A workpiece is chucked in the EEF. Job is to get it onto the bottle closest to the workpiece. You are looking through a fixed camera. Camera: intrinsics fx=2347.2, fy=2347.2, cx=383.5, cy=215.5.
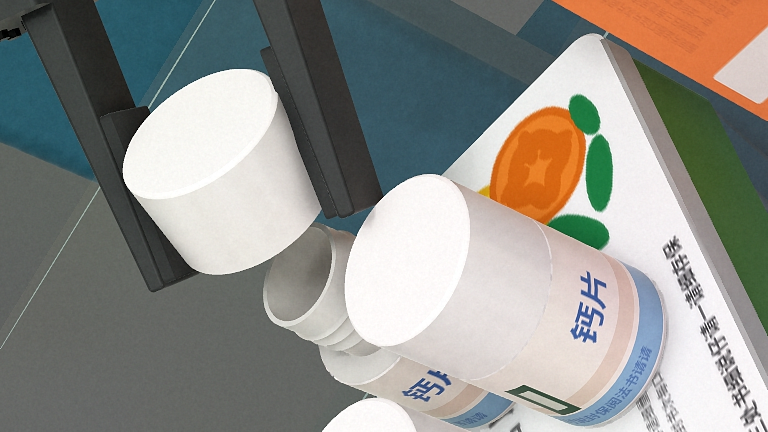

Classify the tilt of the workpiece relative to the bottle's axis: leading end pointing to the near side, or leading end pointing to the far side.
far side
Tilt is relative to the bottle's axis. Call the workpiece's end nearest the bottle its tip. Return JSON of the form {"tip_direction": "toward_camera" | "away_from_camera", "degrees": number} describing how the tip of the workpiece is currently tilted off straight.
{"tip_direction": "away_from_camera", "degrees": 4}
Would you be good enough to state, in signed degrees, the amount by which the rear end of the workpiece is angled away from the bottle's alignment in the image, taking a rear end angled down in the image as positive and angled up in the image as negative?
-24°
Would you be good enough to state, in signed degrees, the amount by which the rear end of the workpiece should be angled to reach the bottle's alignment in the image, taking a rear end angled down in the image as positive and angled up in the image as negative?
+24°
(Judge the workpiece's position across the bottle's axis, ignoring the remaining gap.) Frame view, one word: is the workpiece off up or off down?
up
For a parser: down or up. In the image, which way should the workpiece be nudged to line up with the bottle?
down
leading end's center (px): (256, 209)
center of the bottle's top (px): (298, 273)
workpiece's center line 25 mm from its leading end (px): (200, 134)
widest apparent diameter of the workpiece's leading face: 175 px
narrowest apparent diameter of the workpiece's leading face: 96 px
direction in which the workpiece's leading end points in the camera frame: [0.47, 0.67, 0.58]
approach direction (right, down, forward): [0.73, 0.33, 0.59]
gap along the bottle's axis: 18 mm
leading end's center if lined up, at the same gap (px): (238, 248)
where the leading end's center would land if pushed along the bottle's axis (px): (316, 235)
